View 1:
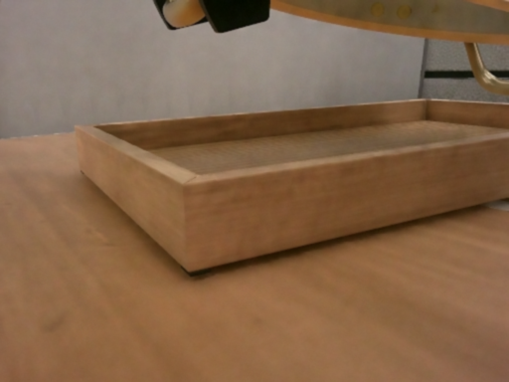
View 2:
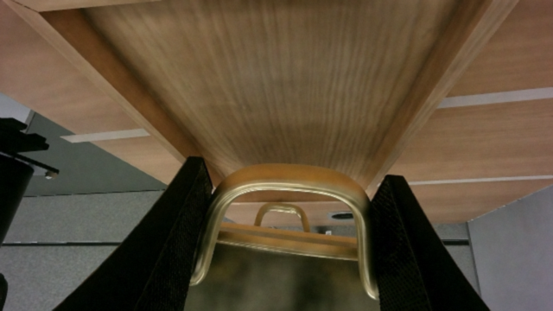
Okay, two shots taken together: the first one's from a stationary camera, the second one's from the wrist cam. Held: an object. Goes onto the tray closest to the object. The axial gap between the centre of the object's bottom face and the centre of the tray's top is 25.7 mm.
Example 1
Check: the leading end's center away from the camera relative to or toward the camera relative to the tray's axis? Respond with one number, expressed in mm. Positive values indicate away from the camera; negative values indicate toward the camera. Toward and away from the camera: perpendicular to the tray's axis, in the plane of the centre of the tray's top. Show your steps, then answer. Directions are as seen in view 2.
View 2: leading end at (287, 193), tray at (285, 157)
View 1: leading end at (368, 67), tray at (366, 119)
Let g be the gap along the axis, d the offset away from view 2's camera, and s the offset to the right in view 2
s ≈ 1.4 mm
In view 2 it looks 24.1 mm out along the axis: 0.91 g + 0.41 d = 24.1
In view 1 it looks 0.3 mm across the axis (right is positive): 0.79 d - 0.61 s = 0.3
Solving: g = 25.8 mm, d = 1.5 mm
=> +1.5

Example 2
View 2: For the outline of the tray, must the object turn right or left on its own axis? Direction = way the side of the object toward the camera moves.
Left

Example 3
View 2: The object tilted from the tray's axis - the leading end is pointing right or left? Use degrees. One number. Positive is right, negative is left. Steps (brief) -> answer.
Leading end at (287, 193)
50 mm back along its center line: (279, 273)
If it were straight, that would be at (287, 275)
The difference has a component of 8.1 px left
At about 1.64 px/mm, that's 8.1 / 1.64 = 4.9 mm
Its tail end leans asin(4.9 / 50) = 6° that way, so its leading end points right
=> +6

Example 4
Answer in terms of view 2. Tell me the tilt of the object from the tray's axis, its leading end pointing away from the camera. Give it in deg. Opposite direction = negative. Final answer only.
-11

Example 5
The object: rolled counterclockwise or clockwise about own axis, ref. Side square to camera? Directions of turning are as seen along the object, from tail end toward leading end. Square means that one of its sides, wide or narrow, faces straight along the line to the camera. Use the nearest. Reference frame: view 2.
Clockwise
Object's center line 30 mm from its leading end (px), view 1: (384, 4)
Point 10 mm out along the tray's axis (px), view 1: (367, 99)
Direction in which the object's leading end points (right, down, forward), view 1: [-0.18, 0.95, 0.26]
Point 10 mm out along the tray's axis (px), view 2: (285, 171)
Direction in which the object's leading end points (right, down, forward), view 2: [0.11, -0.97, 0.23]
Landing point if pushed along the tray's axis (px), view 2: (287, 158)
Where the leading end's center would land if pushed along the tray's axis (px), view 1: (367, 118)

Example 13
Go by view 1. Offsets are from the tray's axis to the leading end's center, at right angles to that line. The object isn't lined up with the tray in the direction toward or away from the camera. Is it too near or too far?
Too far

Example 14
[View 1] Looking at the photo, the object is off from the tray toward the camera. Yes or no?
No
